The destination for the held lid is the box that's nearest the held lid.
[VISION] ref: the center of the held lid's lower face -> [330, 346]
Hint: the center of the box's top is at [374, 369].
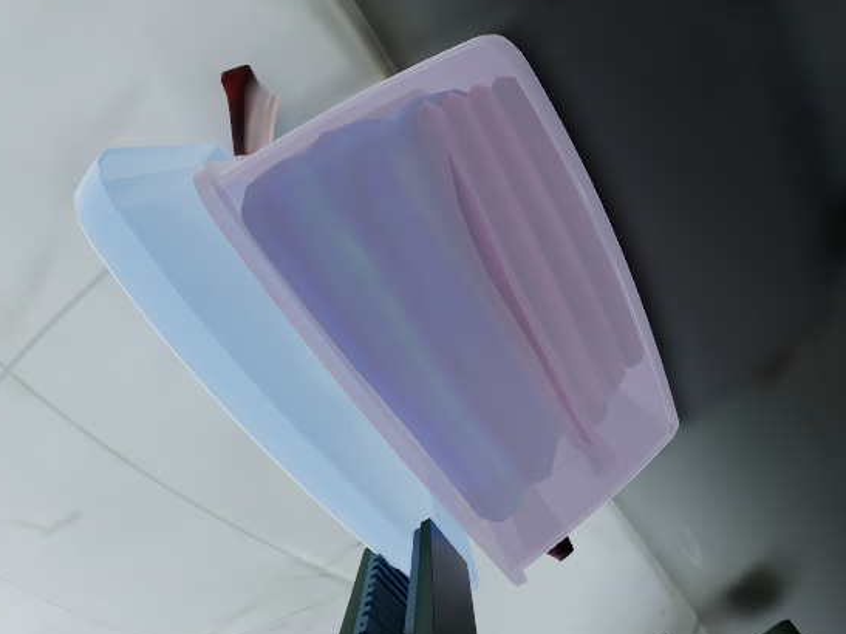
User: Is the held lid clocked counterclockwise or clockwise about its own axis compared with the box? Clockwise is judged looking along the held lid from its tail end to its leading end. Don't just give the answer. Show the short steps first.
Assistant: Across its leading end, its midline runs from [172, 143] to [457, 495]
Matched to the box, that would run from [170, 143] to [456, 491]
So it's rolled about 2° counterclockwise
=> Counterclockwise

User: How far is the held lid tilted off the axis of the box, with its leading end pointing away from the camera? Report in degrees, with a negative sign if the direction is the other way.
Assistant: -6

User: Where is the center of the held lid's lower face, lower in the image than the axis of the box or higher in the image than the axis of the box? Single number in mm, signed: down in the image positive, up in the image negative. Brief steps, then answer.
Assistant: Leading end at [330, 346], box at [374, 369]
Gap along the axis ≈ 9.3 mm
Pushed straight on, it lands at [349, 332]
Its miss has a component of 44.2 px up in the image
Scale that way ≈ 2.59 px/mm
Offset = 44.2 / 2.59 = 17.1 mm
=> -17.1

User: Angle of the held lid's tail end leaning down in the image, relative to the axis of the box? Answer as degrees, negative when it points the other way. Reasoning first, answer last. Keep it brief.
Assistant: Leading end at [330, 346]
10 mm back along its center line: [309, 359]
If it were straight, that would be at [309, 360]
The difference has a component of 0.1 px up in the image
At about 2.55 px/mm, that's 0.1 / 2.55 = 0.0 mm
Its tail end leans asin(0.0 / 10) = 0° that way
=> 0

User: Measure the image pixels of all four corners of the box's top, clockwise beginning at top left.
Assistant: [174, 168], [250, 165], [450, 439], [527, 599]

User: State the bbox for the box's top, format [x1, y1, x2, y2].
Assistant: [174, 165, 527, 599]

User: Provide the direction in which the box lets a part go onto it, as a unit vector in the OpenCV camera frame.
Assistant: [0.83, -0.56, -0.05]

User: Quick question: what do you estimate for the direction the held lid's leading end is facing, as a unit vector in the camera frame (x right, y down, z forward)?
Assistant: [0.82, -0.56, -0.15]
